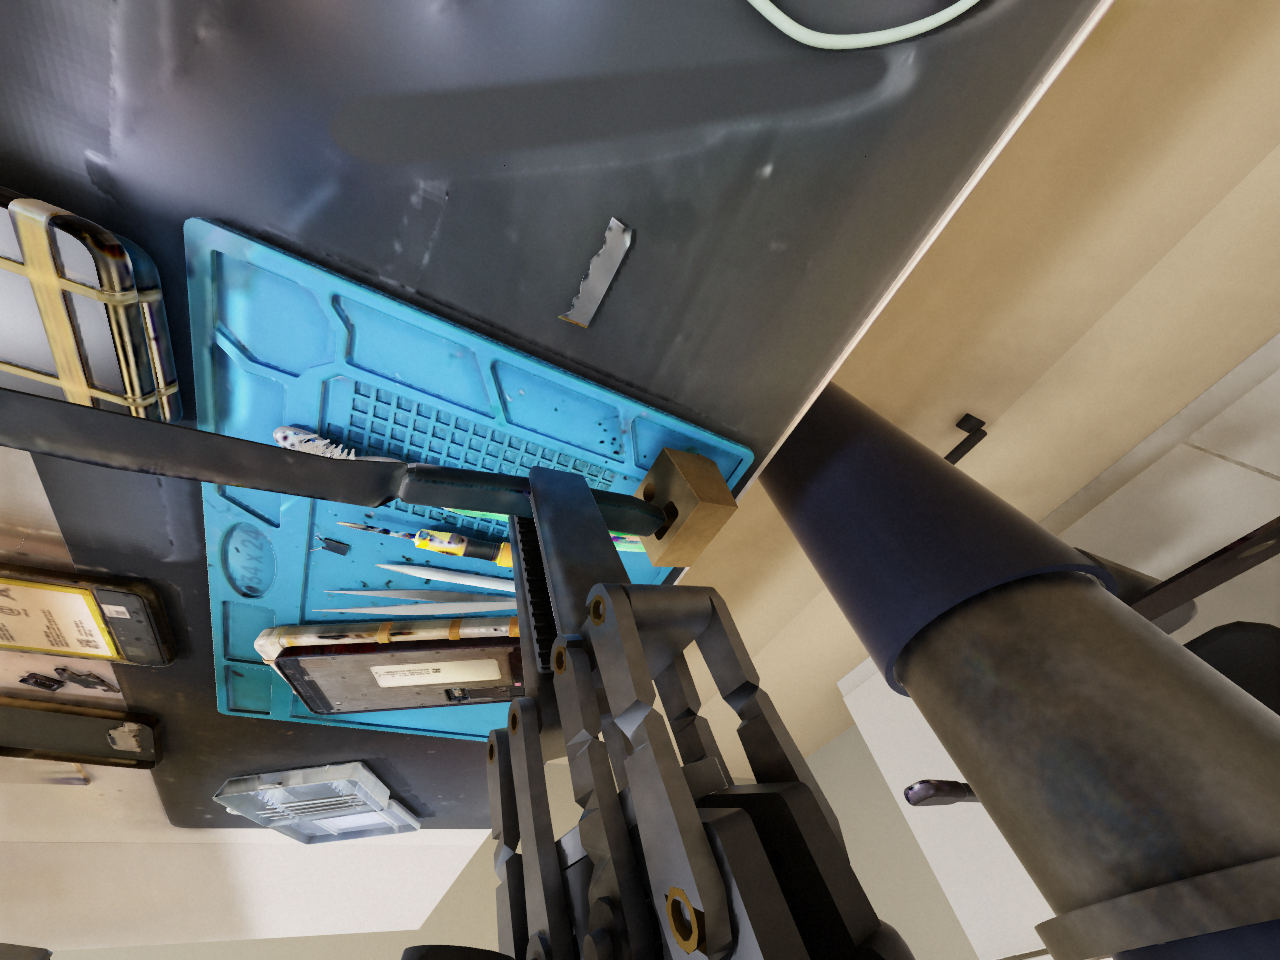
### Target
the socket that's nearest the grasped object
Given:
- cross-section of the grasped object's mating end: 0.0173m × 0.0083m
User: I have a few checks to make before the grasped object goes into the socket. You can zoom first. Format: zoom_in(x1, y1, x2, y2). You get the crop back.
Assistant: zoom_in(580, 480, 680, 580)
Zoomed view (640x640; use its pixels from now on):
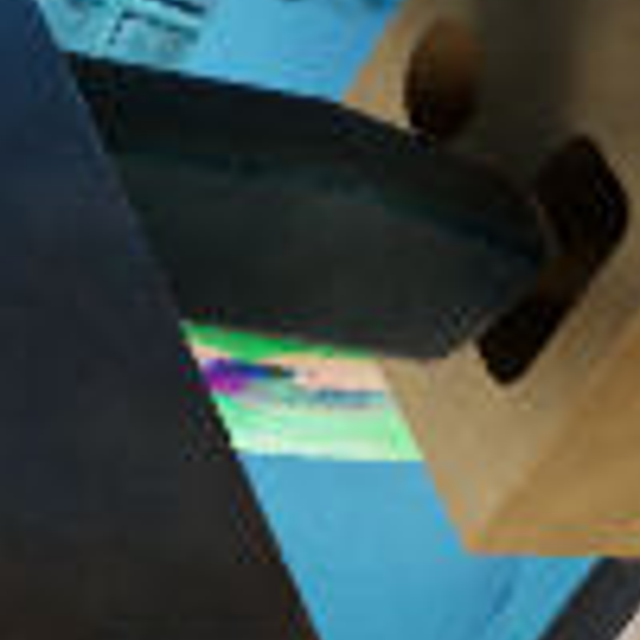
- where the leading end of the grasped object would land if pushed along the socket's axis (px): (524,261)
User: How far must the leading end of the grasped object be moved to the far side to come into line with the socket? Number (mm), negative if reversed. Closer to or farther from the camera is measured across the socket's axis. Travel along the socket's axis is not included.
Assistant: -1.9
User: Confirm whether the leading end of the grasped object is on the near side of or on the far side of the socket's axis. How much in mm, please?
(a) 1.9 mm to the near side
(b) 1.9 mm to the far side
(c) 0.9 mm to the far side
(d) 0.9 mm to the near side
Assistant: b
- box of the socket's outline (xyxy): [460, 133, 630, 386]
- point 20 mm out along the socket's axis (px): (307,235)
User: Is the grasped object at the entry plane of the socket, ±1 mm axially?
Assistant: yes
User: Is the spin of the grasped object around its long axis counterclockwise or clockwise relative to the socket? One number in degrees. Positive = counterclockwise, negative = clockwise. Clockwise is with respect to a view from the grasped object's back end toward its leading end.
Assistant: -2.4
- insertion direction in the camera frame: [0.81, 0.14, 0.57]
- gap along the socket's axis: 0.8 mm
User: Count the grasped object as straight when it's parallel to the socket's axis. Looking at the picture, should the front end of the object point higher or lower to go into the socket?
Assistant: higher
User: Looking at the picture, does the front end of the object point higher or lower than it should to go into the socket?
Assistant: lower
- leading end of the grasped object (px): (516,260)
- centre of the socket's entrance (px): (541,260)
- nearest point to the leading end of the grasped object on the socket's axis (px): (533,259)
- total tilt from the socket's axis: 3.5 degrees
